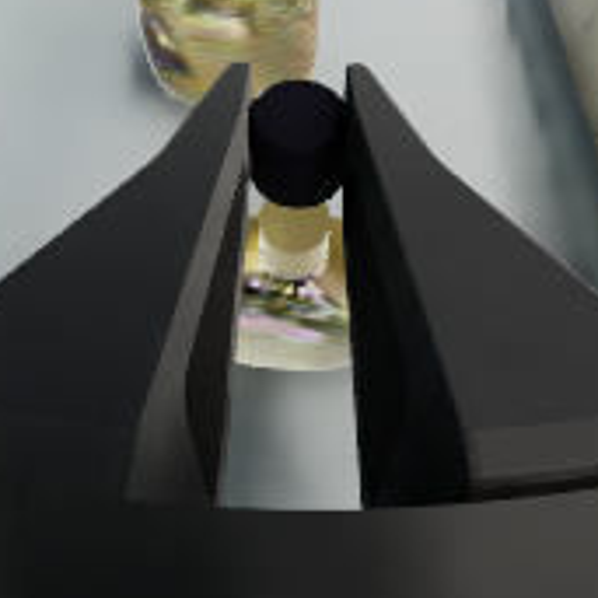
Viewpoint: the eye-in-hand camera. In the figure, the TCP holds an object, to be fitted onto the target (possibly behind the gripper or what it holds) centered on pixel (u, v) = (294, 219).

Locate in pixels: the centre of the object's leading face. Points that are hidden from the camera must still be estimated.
(297,170)

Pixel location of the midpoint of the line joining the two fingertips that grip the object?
(298,92)

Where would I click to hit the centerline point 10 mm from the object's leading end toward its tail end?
(298,130)

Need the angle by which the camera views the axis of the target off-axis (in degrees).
22°

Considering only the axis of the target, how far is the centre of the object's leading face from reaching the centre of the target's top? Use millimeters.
5.3 mm

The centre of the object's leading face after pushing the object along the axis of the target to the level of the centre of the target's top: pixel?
(297,184)

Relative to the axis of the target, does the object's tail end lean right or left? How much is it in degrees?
0°

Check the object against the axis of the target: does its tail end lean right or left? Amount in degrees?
0°

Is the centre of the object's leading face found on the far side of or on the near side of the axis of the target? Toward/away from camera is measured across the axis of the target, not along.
far side

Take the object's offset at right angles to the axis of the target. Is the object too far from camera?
Yes

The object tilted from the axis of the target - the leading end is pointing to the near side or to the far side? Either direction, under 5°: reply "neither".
near side

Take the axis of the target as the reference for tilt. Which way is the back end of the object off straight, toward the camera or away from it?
Away from the camera, by 11°.

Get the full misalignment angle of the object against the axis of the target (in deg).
11°
